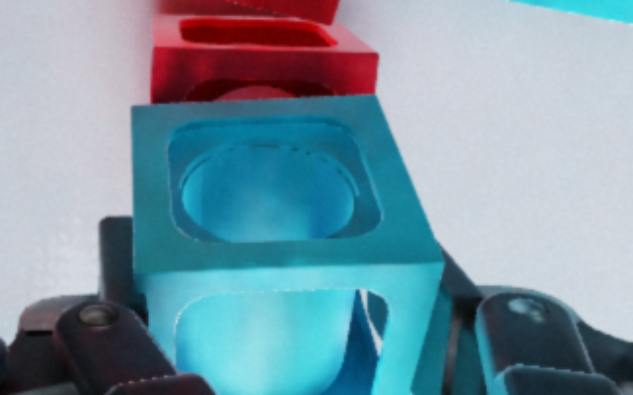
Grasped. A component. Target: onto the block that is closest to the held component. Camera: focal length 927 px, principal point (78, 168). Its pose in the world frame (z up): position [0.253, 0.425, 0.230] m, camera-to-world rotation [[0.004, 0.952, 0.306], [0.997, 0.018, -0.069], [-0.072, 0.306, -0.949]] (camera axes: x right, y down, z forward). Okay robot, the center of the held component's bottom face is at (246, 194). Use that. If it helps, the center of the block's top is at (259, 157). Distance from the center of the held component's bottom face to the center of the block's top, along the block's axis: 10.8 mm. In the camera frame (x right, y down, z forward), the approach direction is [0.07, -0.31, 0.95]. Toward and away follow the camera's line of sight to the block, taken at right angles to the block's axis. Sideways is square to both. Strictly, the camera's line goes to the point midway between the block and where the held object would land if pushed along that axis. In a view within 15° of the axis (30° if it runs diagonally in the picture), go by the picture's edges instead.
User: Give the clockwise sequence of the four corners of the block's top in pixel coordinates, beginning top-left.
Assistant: (152, 47), (381, 49), (360, 261), (147, 256)
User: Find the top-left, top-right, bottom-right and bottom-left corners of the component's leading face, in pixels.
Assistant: (130, 103), (376, 92), (346, 272), (134, 280)
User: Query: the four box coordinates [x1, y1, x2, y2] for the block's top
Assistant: [147, 47, 381, 261]
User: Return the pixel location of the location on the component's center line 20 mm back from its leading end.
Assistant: (262, 263)
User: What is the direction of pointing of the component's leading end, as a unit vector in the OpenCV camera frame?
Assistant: [0.00, -0.60, 0.80]
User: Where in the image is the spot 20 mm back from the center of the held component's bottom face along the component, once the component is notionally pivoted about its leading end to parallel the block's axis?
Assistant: (257, 231)
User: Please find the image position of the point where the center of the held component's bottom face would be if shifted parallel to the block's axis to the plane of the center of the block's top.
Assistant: (240, 176)
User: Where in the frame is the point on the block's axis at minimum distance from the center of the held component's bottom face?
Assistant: (265, 174)
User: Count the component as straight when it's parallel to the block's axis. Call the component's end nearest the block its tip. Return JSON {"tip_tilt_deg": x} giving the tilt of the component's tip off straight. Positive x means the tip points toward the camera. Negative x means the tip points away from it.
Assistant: {"tip_tilt_deg": 19.5}
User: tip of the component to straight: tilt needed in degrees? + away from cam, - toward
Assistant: +19.5°
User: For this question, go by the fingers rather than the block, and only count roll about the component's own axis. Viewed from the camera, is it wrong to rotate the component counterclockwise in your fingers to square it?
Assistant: Yes
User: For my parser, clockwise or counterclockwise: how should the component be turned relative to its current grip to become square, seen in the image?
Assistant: clockwise
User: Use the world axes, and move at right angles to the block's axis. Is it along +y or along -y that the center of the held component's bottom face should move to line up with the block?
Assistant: +y
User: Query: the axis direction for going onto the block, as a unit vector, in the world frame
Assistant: [0.00, 0.00, -1.00]
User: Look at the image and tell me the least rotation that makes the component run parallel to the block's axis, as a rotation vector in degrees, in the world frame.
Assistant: [4, -19, 0]
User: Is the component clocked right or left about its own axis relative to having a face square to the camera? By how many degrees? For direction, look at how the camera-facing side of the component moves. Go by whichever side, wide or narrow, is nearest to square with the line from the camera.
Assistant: 13.2° right
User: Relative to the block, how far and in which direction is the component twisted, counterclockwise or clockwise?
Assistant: It's twisted 2.1° counterclockwise.
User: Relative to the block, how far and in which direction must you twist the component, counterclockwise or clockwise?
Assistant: Twist it 2.1° clockwise.
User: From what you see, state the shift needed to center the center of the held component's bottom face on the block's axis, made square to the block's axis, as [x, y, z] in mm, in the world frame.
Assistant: [-4.2, 3.6, 0.0]
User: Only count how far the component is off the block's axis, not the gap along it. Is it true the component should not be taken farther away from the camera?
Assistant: Yes
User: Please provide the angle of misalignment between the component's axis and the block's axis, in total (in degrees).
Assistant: 19.7
